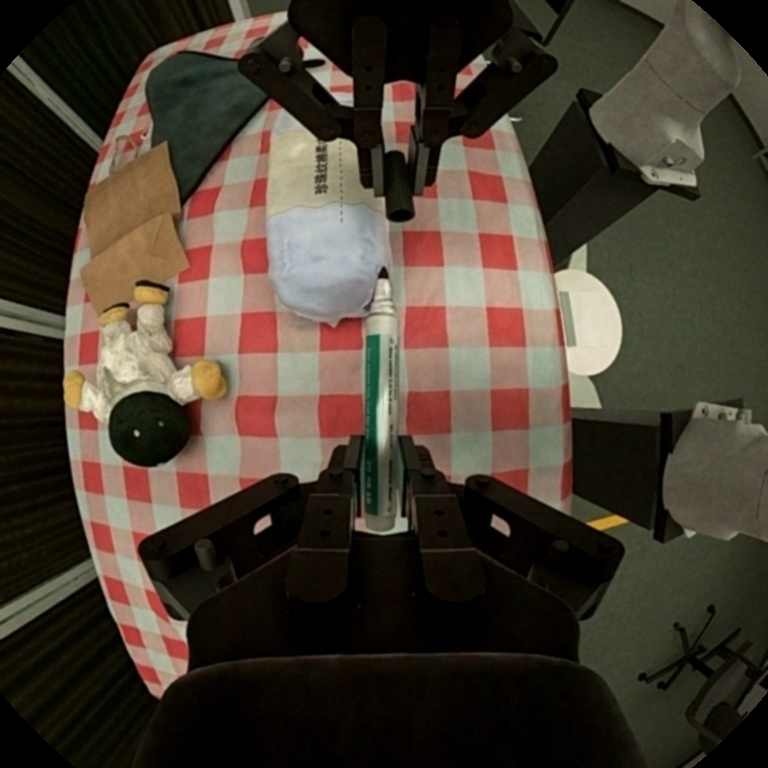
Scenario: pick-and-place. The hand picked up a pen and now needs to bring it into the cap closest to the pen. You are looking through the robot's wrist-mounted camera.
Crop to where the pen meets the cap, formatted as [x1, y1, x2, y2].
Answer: [320, 150, 510, 340]
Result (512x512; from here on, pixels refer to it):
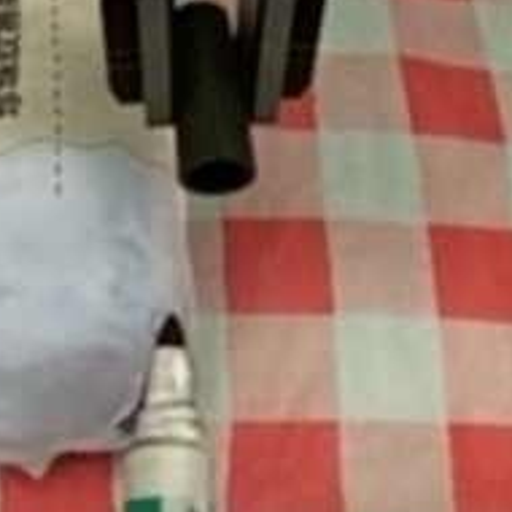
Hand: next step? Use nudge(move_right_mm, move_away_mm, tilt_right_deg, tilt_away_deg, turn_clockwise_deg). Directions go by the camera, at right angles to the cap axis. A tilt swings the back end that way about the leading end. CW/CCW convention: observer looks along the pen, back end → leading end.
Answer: nudge(11.2, 8.0, 5, 1, 0)
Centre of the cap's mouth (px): x=217, y=177
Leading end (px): x=171, y=314
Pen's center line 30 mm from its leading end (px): x=169, y=474
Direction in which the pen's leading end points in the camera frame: [0.01, -1.00, 0.03]
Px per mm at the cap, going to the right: 5.0
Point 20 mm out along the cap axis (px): x=226, y=264
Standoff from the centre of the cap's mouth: 32.9 mm
